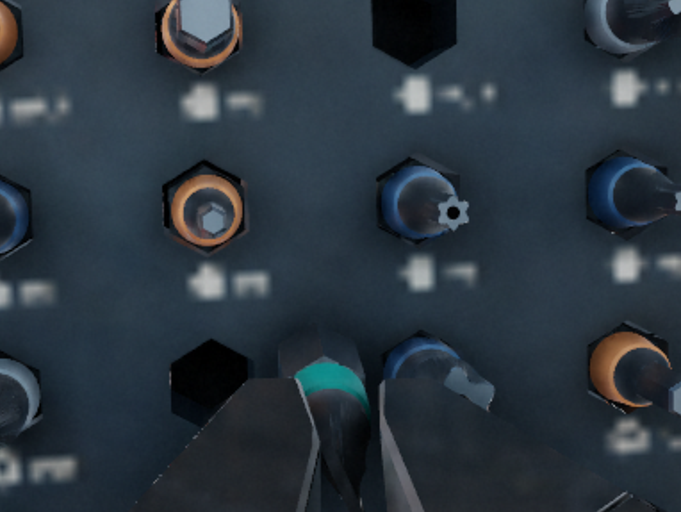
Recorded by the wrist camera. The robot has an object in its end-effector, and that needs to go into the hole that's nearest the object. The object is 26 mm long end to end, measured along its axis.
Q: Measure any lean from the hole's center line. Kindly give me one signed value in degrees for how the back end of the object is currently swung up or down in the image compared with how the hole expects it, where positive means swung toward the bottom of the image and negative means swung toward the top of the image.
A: +9.7°
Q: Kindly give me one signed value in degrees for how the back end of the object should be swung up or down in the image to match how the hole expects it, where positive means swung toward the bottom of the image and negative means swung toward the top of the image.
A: -9.7°
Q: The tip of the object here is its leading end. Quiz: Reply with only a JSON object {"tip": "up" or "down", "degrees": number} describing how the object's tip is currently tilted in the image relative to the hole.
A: {"tip": "up", "degrees": 9.7}
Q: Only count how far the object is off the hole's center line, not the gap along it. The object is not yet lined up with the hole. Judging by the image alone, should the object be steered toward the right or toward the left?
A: Toward the left
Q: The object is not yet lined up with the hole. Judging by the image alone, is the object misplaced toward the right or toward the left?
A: Toward the right
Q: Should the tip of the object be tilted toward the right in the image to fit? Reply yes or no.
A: no
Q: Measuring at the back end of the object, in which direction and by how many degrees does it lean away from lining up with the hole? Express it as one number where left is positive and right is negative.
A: +1.6°
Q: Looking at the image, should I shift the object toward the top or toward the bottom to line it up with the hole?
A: Shift it toward the bottom of the image.
